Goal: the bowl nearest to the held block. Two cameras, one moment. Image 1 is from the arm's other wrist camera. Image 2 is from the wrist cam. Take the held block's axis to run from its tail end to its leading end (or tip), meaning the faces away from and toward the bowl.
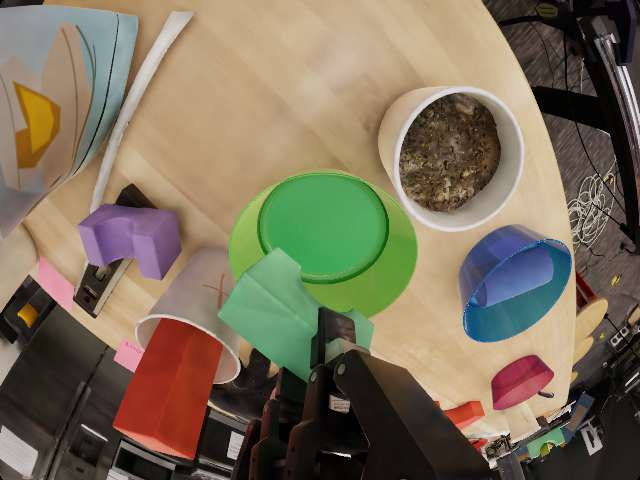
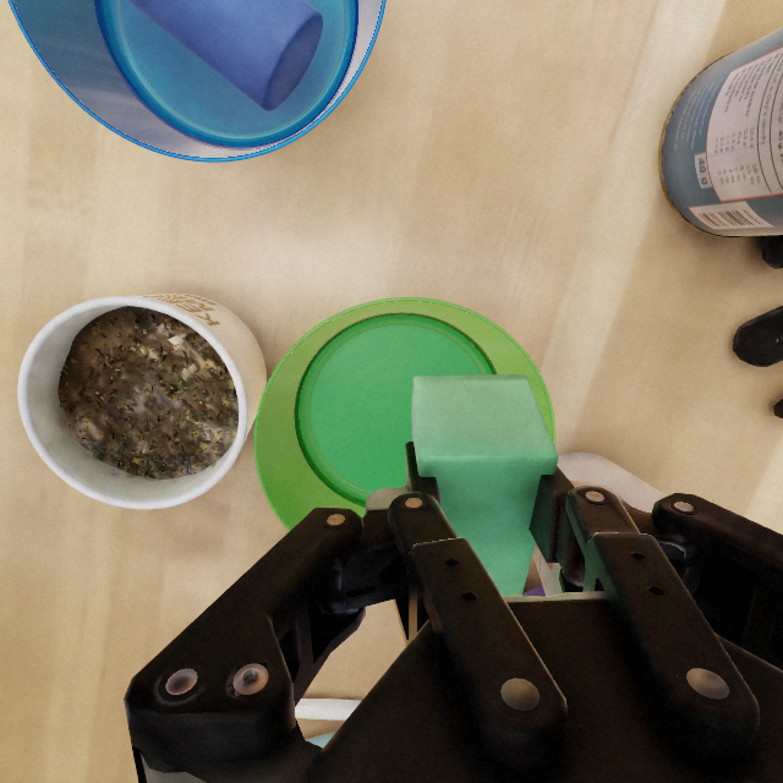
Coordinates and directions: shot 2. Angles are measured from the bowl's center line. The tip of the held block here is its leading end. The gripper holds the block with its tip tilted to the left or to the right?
The tip is tilted to the right.

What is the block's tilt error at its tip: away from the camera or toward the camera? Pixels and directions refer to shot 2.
The tip is off by 20° toward the camera.

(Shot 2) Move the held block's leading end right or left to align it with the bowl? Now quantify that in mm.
19 mm left

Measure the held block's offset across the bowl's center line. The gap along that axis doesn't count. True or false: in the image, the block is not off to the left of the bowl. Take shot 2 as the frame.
True

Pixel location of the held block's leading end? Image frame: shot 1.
(310, 305)

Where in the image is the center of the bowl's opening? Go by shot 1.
(323, 267)

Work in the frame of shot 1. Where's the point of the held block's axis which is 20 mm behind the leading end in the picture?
(298, 323)

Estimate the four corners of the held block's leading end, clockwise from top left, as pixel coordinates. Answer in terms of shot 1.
(277, 245), (376, 324), (339, 355), (250, 285)

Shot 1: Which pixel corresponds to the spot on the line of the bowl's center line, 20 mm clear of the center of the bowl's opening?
(323, 288)

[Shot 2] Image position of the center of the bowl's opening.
(406, 450)

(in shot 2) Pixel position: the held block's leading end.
(460, 457)

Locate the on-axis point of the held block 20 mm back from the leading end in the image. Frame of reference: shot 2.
(468, 499)

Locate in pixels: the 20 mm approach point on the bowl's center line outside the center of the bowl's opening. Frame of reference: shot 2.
(410, 471)

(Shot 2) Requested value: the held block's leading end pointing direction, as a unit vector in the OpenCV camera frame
[-0.02, -0.60, 0.80]

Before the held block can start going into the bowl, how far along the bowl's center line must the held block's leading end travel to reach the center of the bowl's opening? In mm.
16 mm

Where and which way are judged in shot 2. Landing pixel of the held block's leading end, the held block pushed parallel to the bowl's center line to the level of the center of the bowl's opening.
(453, 441)

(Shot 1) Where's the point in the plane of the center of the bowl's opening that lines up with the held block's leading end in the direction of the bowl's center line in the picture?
(311, 288)
